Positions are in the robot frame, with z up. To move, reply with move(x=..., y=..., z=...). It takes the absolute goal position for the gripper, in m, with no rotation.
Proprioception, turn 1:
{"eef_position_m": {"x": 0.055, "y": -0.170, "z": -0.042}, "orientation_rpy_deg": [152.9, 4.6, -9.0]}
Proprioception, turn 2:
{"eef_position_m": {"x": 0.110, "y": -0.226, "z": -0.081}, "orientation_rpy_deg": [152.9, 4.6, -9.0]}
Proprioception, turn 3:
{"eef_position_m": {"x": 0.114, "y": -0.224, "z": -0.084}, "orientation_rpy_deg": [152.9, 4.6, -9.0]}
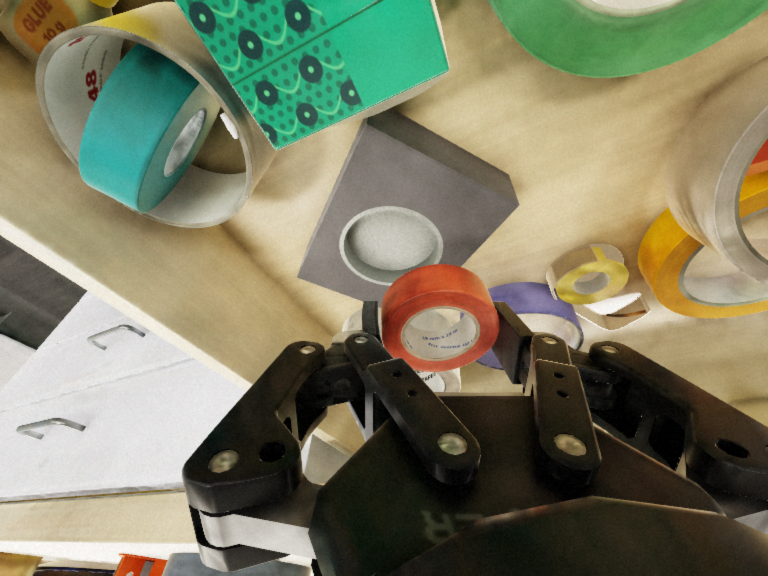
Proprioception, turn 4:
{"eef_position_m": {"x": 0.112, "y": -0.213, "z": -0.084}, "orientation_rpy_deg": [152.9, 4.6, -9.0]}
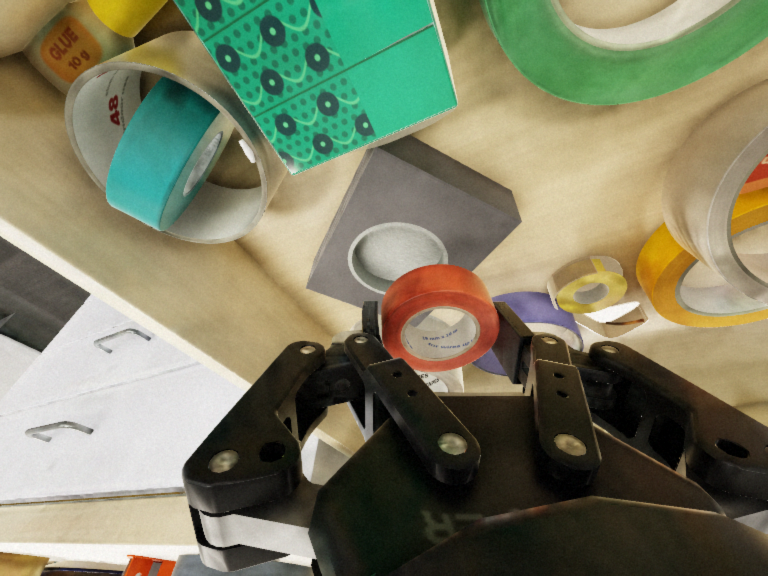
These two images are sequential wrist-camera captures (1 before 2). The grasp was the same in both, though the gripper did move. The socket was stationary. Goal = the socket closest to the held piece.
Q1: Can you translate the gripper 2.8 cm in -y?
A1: move(x=0.112, y=-0.241, z=-0.084)
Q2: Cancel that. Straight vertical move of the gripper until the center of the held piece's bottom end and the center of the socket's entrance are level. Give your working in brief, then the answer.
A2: Now at {"x": 0.112, "y": -0.213, "z": -0.084}
Move by {"x": 0.000, "y": 0.000, "z": -0.039}
x: 0.112 + 0.000 = 0.112
y: -0.213 + 0.000 = -0.213
z: -0.084 - 0.039 = -0.123
So: move(x=0.112, y=-0.213, z=-0.123)
